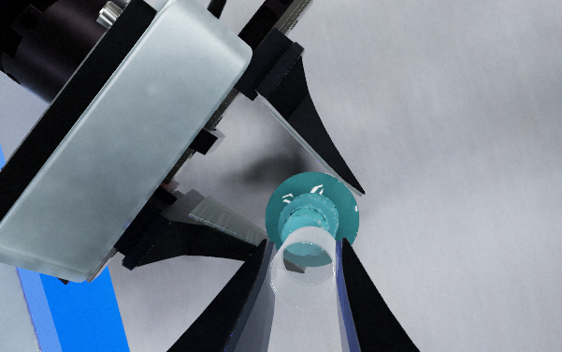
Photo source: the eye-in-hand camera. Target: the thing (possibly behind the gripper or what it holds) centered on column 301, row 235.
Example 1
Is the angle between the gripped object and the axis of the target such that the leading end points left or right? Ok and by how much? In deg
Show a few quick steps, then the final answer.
Leading end at [310, 255]
20 mm back along its center line: [304, 270]
If it were straight, that would be at [303, 271]
The difference has a component of 0.7 px right
At about 3.39 px/mm, that's 0.7 / 3.39 = 0.2 mm
Its tail end leans asin(0.2 / 20) = 1° that way, so its leading end points left
Answer: left, 1°

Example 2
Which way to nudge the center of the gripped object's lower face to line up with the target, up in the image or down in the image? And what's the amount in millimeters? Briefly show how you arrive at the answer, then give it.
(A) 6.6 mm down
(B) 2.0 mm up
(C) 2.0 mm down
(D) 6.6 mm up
Leading end at [310, 255], target at [301, 235]
Gap along the axis ≈ 1.8 mm
Pushed straight on, it lands at [310, 254]
Its miss has a component of 18.8 px down in the image
Scale that way ≈ 2.84 px/mm
Offset = 18.8 / 2.84 = 6.6 mm
Answer: D

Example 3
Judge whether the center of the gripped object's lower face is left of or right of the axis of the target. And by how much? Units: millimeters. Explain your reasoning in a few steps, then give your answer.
Leading end at [310, 255], target at [301, 235]
Gap along the axis ≈ 1.8 mm
Pushed straight on, it lands at [310, 254]
Its miss has a component of 9.6 px right
Scale that way ≈ 2.81 px/mm
Offset = 9.6 / 2.81 = 3.4 mm
Answer: right, 3.4 mm
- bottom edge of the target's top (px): [301, 256]
